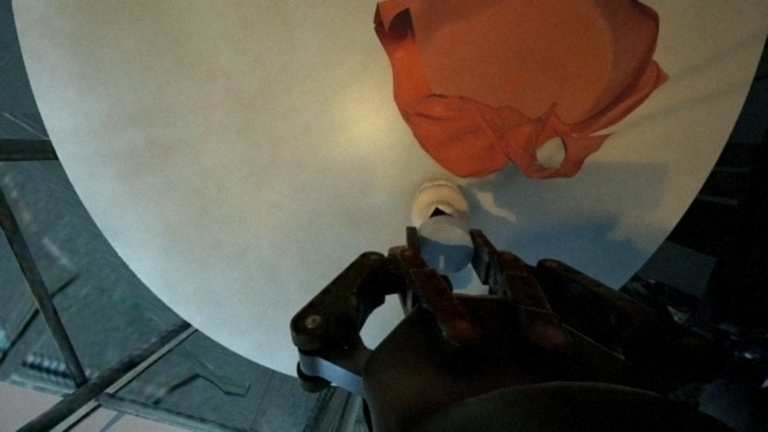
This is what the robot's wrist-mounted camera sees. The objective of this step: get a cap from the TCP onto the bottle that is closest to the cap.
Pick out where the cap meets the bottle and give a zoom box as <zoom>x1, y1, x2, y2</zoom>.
<zoom>380, 180, 490, 290</zoom>
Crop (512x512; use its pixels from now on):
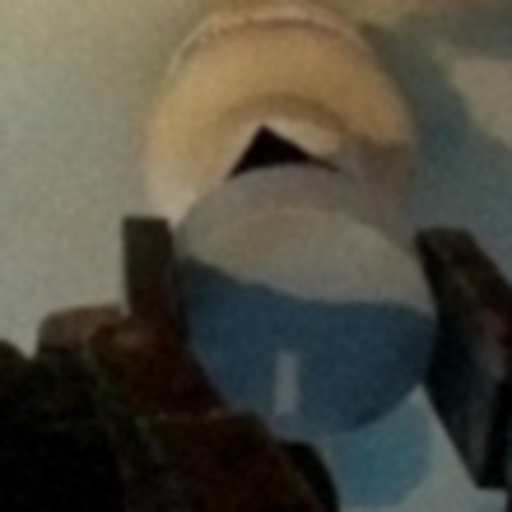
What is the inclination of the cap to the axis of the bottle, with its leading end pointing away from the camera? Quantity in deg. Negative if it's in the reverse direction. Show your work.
If it were straight, the cap would be seen about 22° from end-on
It's seen about 30° from end-on
Its back end leans 30 - 22 = 8° away from the camera, so its leading end points towards the camera
Answer: -8
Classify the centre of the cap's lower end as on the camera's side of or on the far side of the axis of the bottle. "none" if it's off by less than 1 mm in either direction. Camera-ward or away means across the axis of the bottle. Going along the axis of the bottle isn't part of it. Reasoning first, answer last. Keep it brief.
Leading end at [288, 278], bottle at [279, 199]
Gap along the axis ≈ 33.6 mm
Pushed straight on, it lands at [282, 211]
Its miss has a component of 12.2 px away from the camera
Scale that way ≈ 5.1 px/mm
Offset = 12.2 / 5.1 = 2.4 mm
Answer: Far side
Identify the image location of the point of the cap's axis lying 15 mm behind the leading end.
[295, 330]
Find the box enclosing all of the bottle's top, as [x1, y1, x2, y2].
[195, 118, 366, 277]
